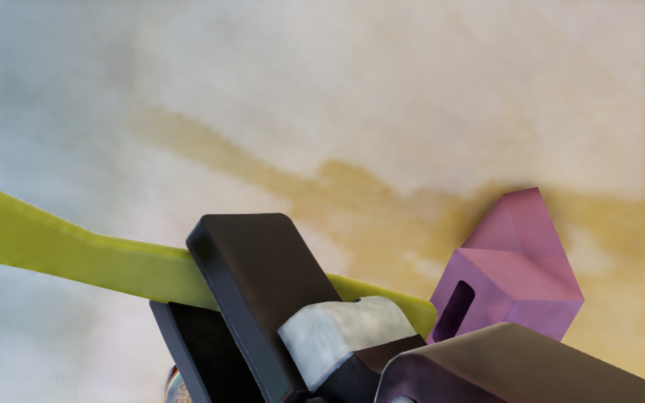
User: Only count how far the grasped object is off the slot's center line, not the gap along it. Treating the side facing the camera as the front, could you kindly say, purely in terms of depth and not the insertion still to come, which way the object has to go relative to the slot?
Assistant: Toward the back

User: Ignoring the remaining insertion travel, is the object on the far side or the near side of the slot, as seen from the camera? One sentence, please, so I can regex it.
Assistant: It is on the near side.

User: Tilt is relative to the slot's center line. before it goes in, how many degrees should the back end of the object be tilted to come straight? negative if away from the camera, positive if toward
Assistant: +2°

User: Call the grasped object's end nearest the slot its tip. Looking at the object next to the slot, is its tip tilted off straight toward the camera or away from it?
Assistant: Its tip is tilted off toward the camera.

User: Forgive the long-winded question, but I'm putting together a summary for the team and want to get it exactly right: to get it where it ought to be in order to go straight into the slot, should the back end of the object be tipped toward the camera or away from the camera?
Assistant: Toward

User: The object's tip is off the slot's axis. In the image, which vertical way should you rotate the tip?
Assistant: Up

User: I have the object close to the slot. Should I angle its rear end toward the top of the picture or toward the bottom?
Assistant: Bottom

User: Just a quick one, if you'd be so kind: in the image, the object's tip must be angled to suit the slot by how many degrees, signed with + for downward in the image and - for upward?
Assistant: -11°

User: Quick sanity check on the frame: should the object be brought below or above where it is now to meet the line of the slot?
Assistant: Above

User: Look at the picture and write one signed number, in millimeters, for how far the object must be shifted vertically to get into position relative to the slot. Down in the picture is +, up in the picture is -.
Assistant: -3 mm
